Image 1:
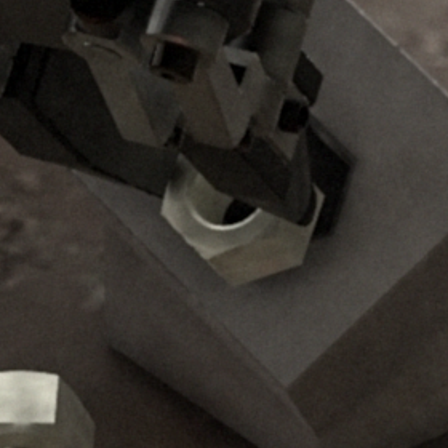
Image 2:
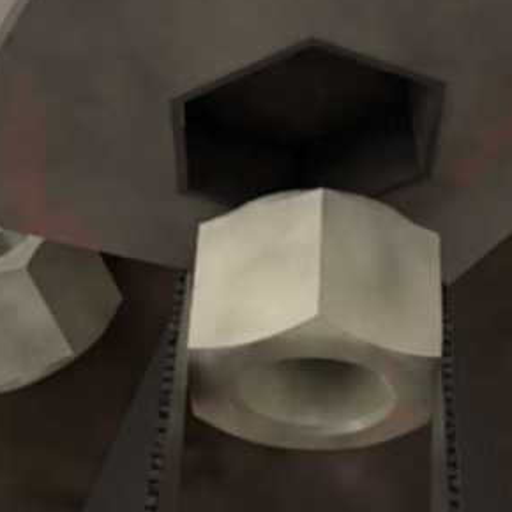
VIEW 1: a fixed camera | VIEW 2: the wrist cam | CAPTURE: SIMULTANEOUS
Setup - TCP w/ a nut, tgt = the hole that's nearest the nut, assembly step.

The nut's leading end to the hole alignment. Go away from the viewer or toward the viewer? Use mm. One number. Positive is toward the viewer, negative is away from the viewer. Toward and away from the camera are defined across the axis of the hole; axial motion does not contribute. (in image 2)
8.7

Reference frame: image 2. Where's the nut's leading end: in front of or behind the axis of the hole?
behind

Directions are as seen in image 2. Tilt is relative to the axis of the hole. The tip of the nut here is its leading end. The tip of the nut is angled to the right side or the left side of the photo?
It is angled to the right side.

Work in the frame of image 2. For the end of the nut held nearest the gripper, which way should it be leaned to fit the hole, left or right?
right

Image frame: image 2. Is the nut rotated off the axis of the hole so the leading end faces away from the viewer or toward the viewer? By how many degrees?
away, 1.7°

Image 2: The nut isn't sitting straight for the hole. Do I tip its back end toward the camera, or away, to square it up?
Away
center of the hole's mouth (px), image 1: [279, 181]
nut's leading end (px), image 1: [258, 222]
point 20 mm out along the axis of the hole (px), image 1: [252, 137]
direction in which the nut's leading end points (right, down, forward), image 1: [0.31, 0.42, 0.85]
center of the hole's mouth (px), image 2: [307, 140]
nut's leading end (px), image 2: [318, 252]
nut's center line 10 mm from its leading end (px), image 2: [314, 354]
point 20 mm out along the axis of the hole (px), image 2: [335, 353]
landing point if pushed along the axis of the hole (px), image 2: [311, 200]
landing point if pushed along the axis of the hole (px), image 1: [266, 233]
